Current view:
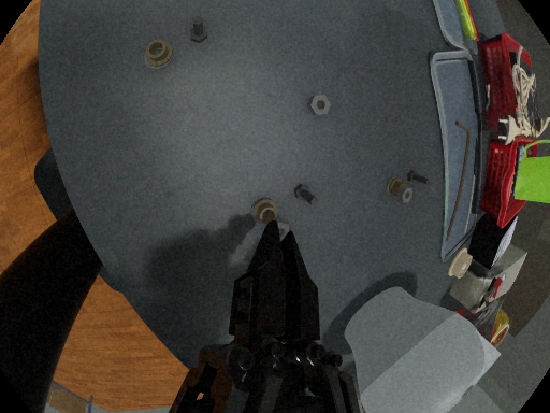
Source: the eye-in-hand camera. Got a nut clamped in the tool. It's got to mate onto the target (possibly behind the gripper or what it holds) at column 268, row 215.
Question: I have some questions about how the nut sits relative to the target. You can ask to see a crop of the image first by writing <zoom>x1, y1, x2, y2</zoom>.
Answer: <zoom>220, 170, 330, 280</zoom>
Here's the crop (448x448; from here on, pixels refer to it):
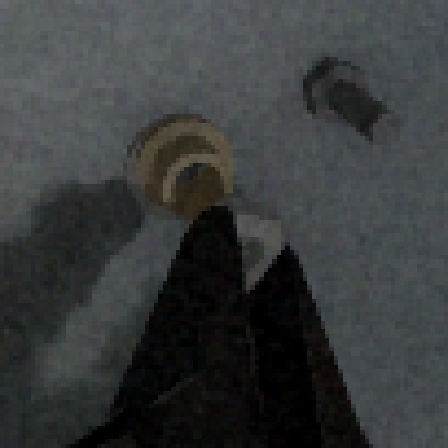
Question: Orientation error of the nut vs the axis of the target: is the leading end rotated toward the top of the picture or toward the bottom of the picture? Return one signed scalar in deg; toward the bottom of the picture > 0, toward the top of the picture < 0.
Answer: -4
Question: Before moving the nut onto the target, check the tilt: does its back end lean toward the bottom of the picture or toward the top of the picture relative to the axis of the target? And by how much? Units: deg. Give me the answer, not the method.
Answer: down, 4 degrees
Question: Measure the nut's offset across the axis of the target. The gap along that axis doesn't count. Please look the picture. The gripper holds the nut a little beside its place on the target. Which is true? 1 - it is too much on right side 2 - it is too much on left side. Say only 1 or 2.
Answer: 1
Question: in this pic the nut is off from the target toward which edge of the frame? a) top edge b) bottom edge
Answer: b
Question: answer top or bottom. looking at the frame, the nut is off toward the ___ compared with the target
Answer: bottom
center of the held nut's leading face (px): [232, 235]
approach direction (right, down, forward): [-0.28, -0.35, 0.89]
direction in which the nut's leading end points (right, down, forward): [-0.31, -0.41, 0.86]
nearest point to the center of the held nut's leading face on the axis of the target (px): [203, 194]
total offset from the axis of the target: 0.77 cm
